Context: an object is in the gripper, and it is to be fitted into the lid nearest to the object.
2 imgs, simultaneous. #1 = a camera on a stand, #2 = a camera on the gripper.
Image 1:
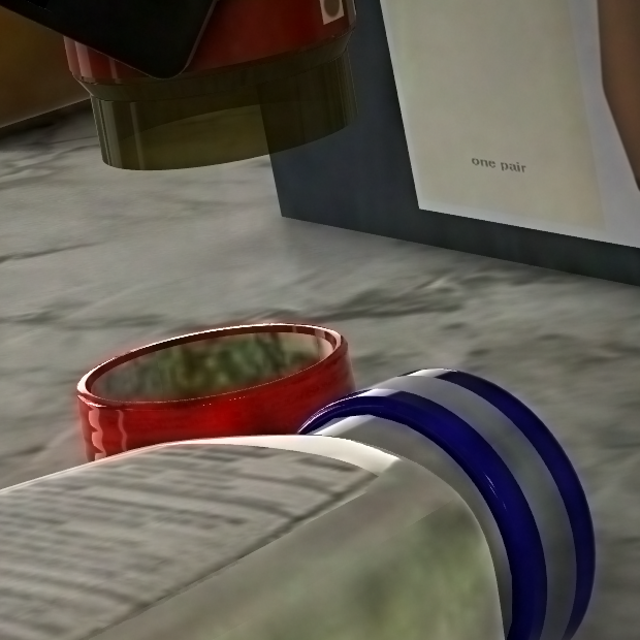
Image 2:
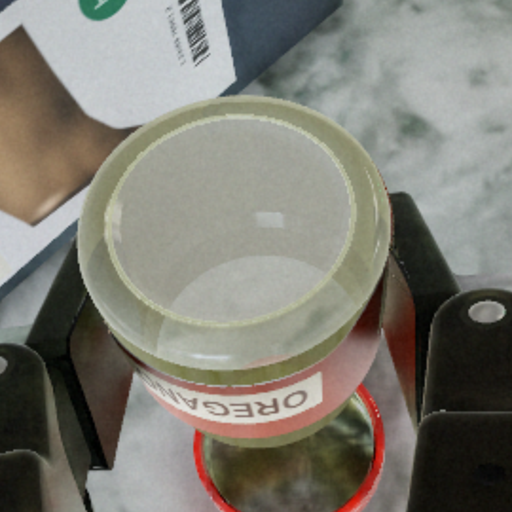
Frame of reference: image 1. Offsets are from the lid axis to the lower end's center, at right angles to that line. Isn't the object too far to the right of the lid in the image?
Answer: Yes
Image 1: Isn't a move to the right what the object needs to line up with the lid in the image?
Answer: No
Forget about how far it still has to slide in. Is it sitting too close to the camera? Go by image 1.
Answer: Yes
